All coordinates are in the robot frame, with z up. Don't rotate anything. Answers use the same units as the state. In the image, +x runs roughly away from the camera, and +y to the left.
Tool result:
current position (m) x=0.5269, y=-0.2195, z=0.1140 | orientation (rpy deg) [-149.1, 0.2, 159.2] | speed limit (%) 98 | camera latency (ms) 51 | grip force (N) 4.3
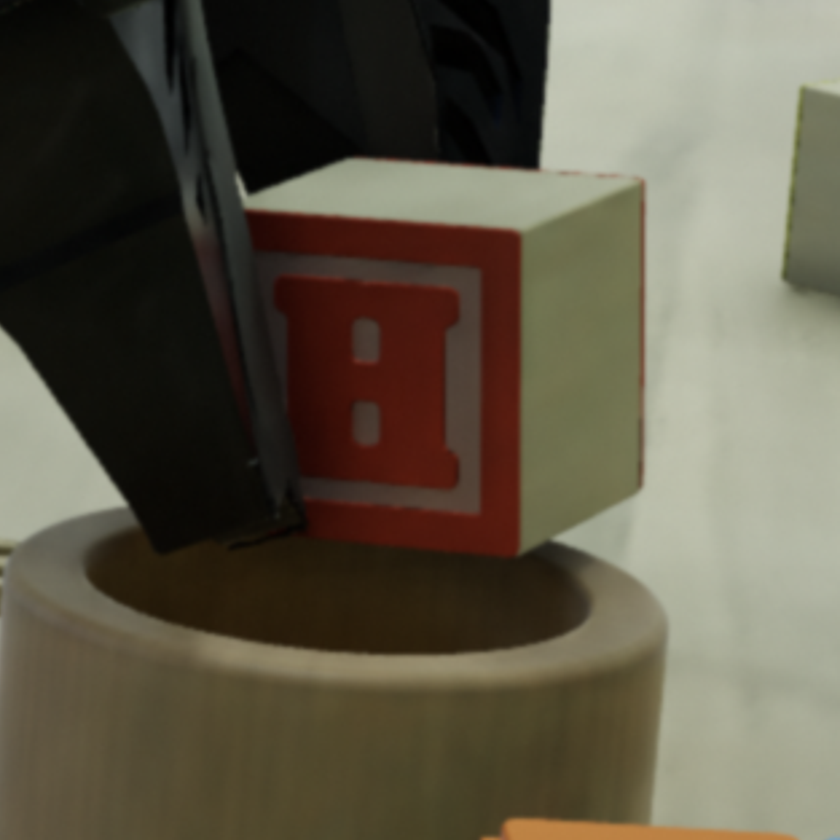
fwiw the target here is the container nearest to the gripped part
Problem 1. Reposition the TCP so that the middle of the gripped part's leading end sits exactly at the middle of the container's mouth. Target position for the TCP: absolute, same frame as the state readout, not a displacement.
x=0.5112, y=-0.2118, z=0.1109
